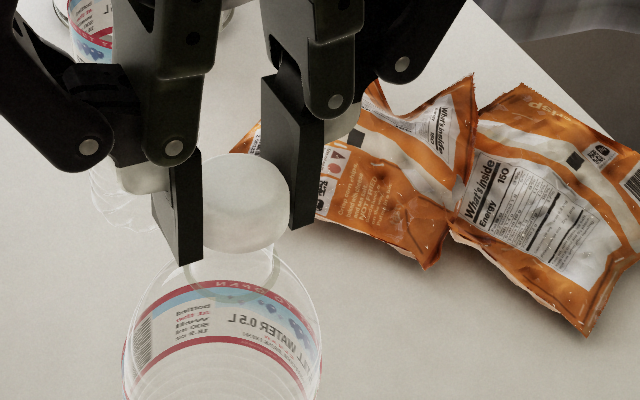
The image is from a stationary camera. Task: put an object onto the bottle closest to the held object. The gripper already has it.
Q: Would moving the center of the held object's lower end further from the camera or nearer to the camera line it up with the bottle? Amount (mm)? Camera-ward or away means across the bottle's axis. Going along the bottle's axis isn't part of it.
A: 1.6 mm nearer
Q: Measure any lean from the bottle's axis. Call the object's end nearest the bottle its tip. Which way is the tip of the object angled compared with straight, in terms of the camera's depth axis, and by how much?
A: Toward the camera, 2°
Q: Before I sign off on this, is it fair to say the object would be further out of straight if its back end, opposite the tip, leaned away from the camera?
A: Yes
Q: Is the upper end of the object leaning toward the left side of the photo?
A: Yes
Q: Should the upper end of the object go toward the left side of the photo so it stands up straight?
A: No
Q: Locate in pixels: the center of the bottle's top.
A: (233, 239)
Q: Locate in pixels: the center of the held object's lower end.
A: (236, 216)
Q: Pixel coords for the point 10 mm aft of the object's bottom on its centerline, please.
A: (236, 189)
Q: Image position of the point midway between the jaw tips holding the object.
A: (235, 221)
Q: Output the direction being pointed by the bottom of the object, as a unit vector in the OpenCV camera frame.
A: [-0.06, 0.72, 0.70]
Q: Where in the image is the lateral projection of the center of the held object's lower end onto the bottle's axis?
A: (234, 220)
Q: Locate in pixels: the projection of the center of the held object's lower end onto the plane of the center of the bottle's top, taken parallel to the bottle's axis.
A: (235, 235)
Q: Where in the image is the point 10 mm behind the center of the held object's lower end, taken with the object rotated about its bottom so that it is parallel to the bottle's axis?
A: (238, 190)
